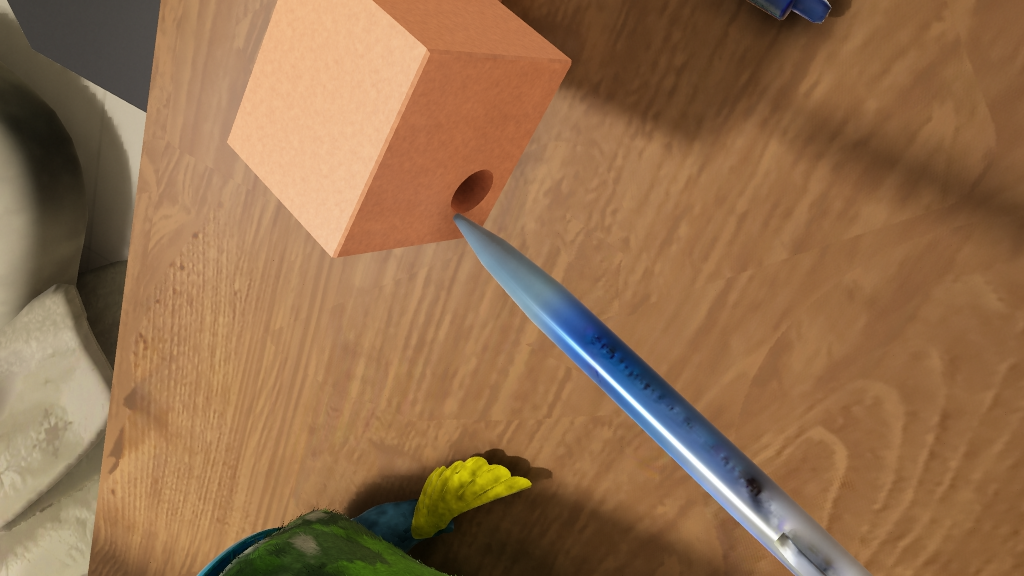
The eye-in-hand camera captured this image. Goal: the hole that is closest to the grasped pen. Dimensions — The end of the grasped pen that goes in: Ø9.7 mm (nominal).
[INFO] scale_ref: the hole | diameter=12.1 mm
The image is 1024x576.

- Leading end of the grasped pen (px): (456, 216)
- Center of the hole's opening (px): (472, 191)
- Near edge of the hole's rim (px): (462, 181)
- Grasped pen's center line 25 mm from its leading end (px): (532, 289)
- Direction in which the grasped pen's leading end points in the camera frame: [-0.65, -0.63, 0.42]
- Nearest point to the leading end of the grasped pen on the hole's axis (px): (479, 198)
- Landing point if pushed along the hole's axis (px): (449, 209)
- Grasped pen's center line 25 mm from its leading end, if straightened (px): (532, 290)
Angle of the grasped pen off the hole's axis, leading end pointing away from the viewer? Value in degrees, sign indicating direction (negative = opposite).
1
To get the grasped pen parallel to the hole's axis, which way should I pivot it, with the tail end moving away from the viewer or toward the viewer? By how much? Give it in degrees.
1° away
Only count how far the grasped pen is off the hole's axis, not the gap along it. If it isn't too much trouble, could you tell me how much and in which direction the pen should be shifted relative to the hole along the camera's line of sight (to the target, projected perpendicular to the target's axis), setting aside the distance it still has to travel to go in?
1.8 mm away from the camera
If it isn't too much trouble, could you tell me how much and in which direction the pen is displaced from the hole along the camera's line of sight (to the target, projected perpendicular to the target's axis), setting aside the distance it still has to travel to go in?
1.8 mm toward the camera
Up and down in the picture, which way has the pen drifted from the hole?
Down
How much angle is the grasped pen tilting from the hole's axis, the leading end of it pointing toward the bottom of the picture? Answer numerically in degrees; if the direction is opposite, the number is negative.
1
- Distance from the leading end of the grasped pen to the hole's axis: 0.0066 m
